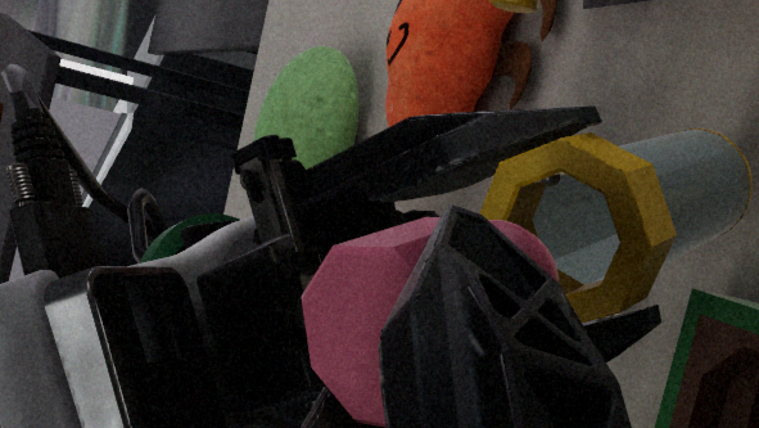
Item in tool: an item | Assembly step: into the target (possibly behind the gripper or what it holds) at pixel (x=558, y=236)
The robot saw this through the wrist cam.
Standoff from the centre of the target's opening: 25.3 mm

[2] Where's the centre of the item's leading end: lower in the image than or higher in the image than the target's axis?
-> Lower

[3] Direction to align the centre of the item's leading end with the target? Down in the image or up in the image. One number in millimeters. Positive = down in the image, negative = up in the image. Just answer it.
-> -4.0

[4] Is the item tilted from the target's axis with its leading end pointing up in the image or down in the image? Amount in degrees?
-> Up, 1°
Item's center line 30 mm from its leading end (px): [404, 325]
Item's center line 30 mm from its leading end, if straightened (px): [416, 318]
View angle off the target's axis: 28°
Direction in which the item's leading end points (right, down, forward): [0.59, -0.22, 0.78]
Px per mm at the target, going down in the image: 5.2
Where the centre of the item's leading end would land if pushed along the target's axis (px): [575, 252]
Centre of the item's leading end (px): [513, 278]

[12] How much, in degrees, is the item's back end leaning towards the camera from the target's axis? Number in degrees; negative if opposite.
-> -5

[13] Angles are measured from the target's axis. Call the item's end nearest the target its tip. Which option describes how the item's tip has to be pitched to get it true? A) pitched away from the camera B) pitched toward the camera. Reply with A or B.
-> A
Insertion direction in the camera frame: [0.52, -0.19, 0.83]

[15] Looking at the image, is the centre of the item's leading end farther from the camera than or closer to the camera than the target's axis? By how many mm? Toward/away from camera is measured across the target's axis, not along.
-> Closer, 2.2 mm
